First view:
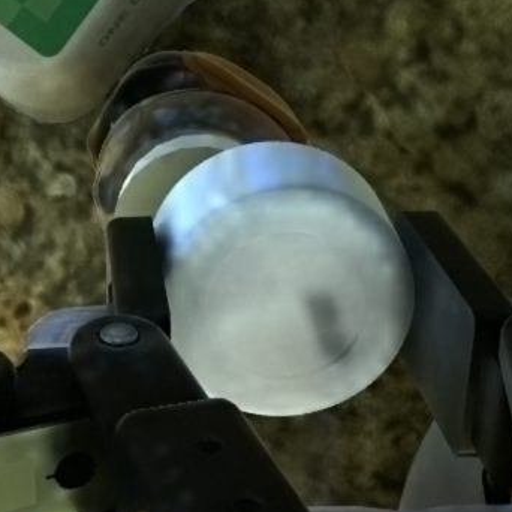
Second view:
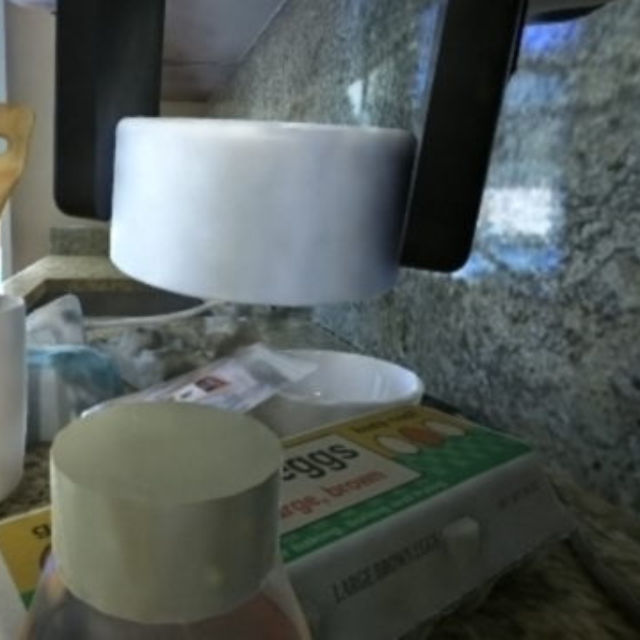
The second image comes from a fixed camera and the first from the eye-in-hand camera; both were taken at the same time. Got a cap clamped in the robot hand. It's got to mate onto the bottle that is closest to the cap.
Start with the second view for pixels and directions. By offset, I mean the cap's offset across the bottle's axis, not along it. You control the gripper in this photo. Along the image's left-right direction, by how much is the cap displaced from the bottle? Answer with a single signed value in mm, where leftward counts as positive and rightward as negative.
-12.1 mm
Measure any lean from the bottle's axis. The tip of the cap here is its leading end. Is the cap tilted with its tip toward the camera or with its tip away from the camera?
It's tilted 10° with its tip away from the camera.
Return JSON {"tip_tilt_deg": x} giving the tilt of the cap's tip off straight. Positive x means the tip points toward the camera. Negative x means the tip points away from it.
{"tip_tilt_deg": -10}
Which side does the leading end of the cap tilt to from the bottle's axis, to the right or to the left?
Left
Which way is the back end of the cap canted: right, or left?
It's canted right.
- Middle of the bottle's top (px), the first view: [199, 234]
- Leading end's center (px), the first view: [268, 255]
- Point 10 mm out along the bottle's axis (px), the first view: [199, 247]
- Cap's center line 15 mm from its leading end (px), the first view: [282, 295]
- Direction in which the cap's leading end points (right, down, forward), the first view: [0.02, -0.32, 0.95]
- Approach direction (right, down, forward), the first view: [0.11, -0.16, 0.98]
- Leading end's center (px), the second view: [250, 258]
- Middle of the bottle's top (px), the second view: [166, 440]
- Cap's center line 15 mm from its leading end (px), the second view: [259, 153]
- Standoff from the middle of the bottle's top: 28.7 mm
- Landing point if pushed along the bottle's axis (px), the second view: [244, 443]
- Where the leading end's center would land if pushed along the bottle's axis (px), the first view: [259, 217]
